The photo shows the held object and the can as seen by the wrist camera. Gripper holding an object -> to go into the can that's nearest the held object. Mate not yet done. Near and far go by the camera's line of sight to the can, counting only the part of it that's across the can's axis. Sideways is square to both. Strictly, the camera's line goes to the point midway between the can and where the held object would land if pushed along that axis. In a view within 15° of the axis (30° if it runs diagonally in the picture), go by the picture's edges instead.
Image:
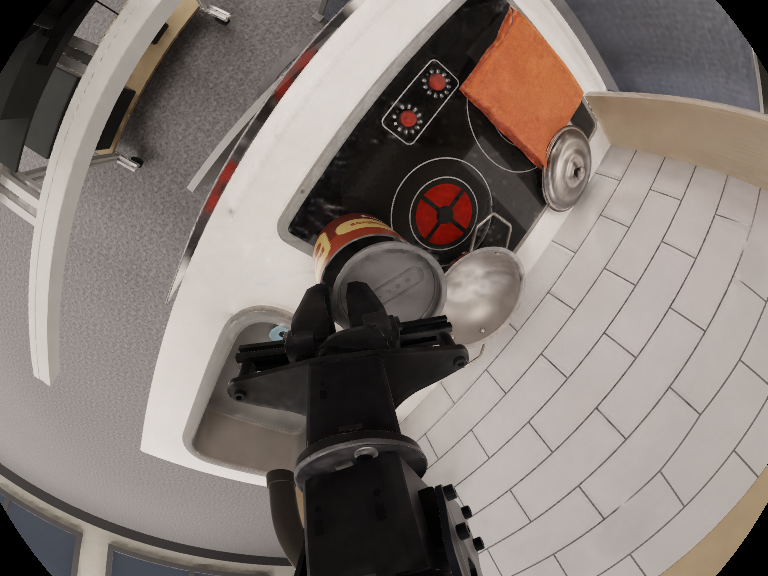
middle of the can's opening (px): (374, 286)
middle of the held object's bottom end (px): (388, 291)
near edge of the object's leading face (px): (362, 248)
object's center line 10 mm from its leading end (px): (391, 299)
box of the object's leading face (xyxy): [335, 240, 438, 333]
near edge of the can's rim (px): (347, 244)
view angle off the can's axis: 31 degrees
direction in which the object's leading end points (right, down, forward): [-0.17, -0.46, 0.87]
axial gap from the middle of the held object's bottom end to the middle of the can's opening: 0.5 cm
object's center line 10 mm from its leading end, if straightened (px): (393, 299)
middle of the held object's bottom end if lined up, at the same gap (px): (376, 290)
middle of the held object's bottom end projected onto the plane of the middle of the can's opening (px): (385, 286)

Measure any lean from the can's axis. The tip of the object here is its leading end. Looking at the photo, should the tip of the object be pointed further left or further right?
It should be pointed further left.

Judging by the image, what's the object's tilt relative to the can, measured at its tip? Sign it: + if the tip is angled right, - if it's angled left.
6°

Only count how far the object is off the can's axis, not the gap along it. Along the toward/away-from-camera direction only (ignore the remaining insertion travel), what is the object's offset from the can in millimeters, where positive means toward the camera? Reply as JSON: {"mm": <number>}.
{"mm": -4}

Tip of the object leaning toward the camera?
No

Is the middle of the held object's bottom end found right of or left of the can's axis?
right

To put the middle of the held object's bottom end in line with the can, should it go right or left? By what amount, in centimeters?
0.5 cm left
